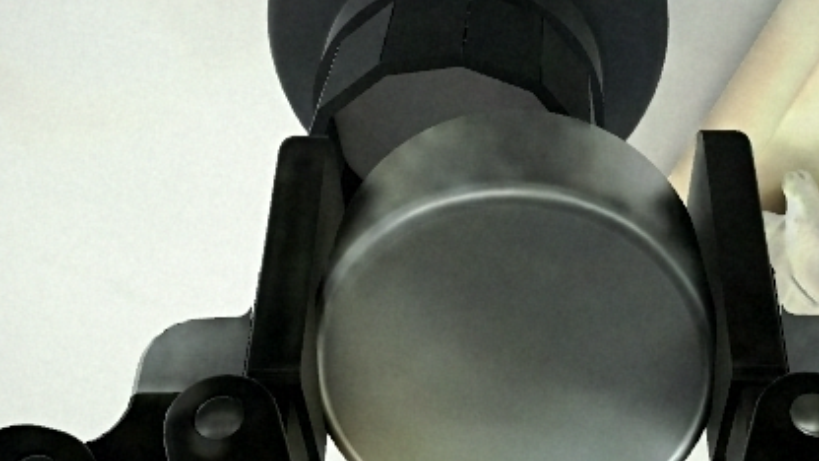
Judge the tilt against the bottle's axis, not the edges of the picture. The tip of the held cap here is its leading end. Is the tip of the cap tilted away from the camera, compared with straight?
Yes
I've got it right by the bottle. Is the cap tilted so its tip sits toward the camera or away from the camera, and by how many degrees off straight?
Tip away from the camera, 8°
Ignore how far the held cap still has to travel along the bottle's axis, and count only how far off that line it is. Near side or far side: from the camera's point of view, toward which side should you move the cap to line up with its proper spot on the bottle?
Near side
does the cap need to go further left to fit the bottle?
yes
